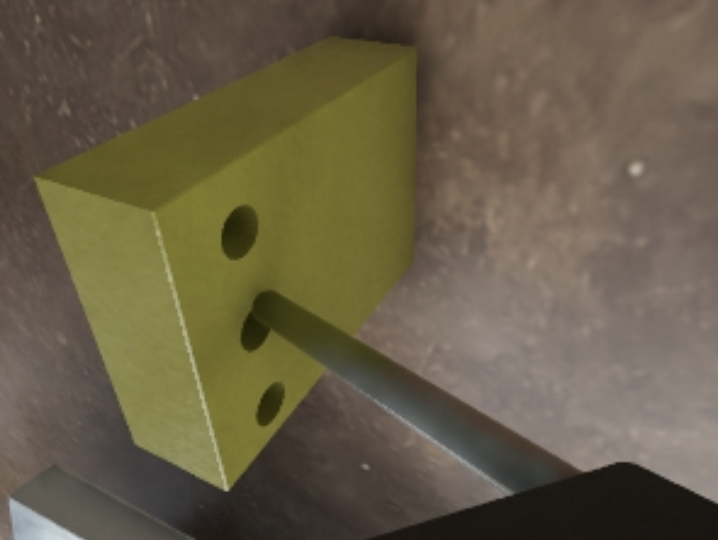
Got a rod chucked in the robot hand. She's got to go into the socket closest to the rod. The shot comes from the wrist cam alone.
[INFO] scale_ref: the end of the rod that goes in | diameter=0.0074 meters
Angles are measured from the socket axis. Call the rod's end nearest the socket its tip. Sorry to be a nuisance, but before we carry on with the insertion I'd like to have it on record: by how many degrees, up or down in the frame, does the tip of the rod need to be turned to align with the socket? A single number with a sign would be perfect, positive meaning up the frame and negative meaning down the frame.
-7.6°
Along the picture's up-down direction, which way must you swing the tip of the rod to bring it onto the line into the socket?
Downward
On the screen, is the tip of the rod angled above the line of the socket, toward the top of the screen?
Yes
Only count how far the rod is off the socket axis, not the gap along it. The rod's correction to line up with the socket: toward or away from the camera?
Away
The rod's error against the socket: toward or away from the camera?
Toward
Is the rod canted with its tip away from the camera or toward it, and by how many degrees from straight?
Tip away from the camera, 27.0°
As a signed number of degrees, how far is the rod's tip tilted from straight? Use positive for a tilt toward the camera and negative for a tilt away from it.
-27.0°
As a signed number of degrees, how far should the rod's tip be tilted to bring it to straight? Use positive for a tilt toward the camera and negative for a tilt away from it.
+27.0°
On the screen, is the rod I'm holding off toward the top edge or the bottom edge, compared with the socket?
top
